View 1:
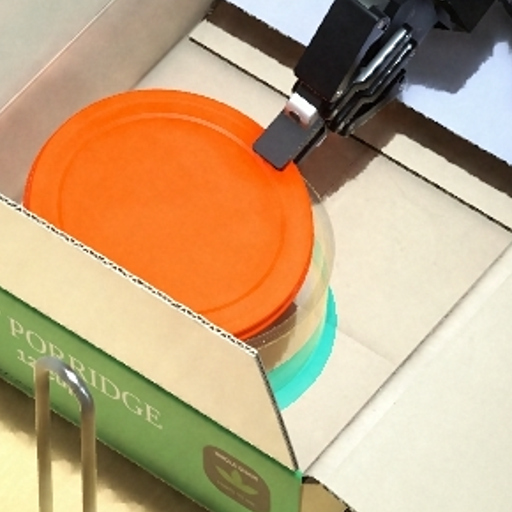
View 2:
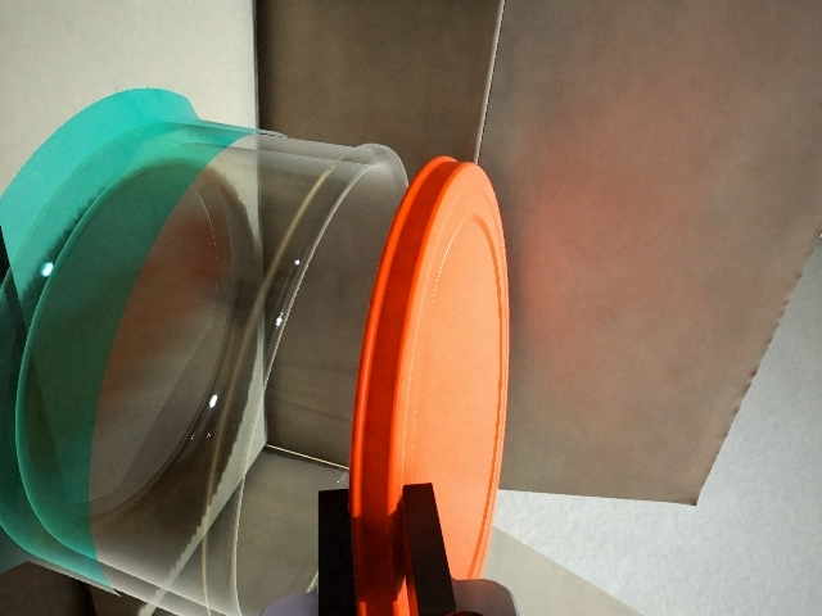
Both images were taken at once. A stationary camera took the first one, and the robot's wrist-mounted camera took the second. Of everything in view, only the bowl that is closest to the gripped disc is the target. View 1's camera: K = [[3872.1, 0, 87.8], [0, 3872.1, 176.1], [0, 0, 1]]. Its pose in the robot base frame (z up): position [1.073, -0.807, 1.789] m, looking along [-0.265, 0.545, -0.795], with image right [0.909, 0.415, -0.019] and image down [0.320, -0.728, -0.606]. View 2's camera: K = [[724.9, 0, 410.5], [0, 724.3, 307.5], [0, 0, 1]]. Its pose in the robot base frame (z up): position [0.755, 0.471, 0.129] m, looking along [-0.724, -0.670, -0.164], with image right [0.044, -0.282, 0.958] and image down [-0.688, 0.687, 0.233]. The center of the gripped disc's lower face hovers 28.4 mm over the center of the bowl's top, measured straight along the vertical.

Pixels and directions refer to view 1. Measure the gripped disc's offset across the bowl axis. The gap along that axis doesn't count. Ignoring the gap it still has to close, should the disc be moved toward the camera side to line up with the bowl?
No

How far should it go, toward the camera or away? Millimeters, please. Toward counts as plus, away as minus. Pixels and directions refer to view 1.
-6 mm

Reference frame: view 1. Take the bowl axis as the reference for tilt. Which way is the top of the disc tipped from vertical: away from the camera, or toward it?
toward

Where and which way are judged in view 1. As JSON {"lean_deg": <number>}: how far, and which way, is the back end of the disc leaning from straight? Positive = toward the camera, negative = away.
{"lean_deg": 7}

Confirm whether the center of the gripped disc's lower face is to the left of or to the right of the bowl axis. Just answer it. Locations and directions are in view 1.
left

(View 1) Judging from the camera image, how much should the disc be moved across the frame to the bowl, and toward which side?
16 mm toward the right
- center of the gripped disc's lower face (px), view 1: (168, 221)
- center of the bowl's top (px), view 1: (199, 243)
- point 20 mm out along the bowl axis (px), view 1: (199, 221)
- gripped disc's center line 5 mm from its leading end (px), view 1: (170, 216)
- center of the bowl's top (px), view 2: (343, 392)
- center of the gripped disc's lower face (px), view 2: (440, 410)
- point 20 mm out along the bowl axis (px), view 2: (406, 409)
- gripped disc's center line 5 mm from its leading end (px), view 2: (455, 411)
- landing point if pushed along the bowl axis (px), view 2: (356, 387)
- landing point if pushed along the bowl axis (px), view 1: (169, 252)

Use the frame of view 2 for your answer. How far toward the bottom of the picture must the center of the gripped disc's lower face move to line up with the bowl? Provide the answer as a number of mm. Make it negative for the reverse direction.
3

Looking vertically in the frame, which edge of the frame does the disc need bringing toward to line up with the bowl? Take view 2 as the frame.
The bottom edge
